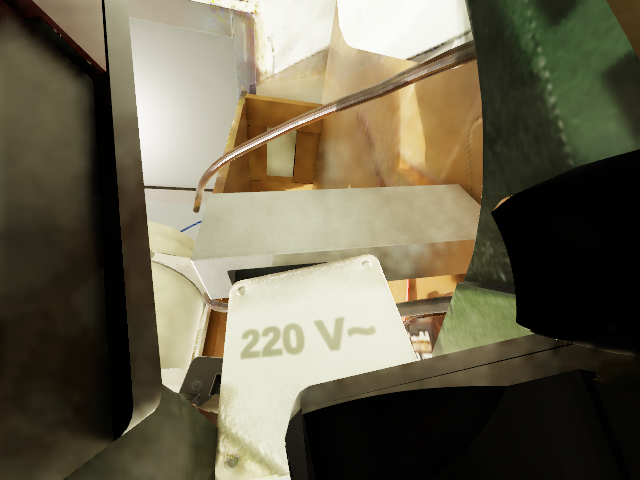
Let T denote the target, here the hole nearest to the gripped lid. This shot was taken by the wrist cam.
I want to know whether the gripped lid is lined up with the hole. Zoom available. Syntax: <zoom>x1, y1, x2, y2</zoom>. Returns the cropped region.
<zoom>110, 180, 410, 480</zoom>
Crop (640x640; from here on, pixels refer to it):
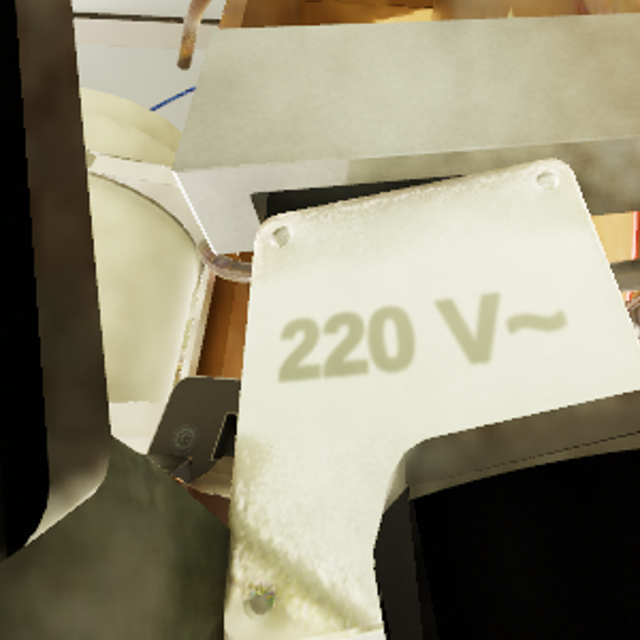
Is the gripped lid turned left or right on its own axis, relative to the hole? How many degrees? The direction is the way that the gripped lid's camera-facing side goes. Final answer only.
left, 11.3 deg
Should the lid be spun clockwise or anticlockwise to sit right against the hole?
clockwise
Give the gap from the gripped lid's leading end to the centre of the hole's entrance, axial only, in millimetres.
1 mm
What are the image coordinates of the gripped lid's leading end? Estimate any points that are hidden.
(416, 200)
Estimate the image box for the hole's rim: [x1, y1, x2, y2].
[248, 165, 572, 234]
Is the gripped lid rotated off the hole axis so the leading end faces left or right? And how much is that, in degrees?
left, 0.1 deg
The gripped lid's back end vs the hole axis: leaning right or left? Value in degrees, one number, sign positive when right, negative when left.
0.1
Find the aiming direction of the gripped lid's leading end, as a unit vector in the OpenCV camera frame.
[-0.16, -0.75, 0.64]
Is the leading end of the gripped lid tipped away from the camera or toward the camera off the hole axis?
toward
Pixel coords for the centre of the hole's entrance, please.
(417, 199)
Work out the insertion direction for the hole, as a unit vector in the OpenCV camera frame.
[-0.15, -0.71, 0.69]
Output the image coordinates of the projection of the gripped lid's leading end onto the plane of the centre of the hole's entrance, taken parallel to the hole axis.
(415, 196)
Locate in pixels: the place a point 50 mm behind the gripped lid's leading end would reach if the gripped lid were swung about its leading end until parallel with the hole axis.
(444, 406)
